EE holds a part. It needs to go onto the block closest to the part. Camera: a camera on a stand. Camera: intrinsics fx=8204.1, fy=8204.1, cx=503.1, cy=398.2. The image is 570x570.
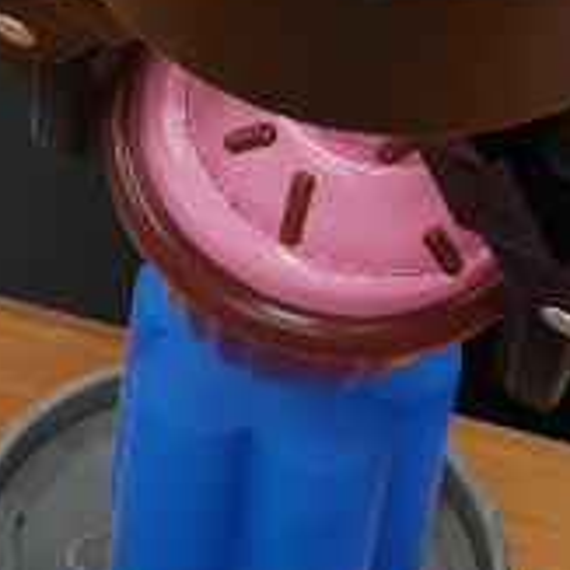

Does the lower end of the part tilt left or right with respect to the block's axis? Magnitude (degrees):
4 deg left

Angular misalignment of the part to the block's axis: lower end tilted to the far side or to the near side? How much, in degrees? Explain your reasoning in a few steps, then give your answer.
If it were straight, the part would be seen about 43° from end-on
It's seen about 32° from end-on
Its upper end leans 43 - 32 = 11° to the near side, so its lower end points to the far side
Answer: 11 deg to the far side

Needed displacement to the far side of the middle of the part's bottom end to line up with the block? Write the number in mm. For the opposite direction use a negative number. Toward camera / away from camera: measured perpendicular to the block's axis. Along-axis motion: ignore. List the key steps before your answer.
Lower end at (304, 267), block at (289, 338)
Gap along the axis ≈ 11.8 mm
Pushed straight on, it lands at (292, 338)
Its miss has a component of 0.3 px to the far side
Scale that way ≈ 6.55 px/mm
Offset = 0.3 / 6.55 = 0.0 mm
Answer: 0.0
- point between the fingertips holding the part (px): (334, 204)
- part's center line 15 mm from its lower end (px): (325, 198)
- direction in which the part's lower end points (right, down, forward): [-0.18, 0.49, 0.85]
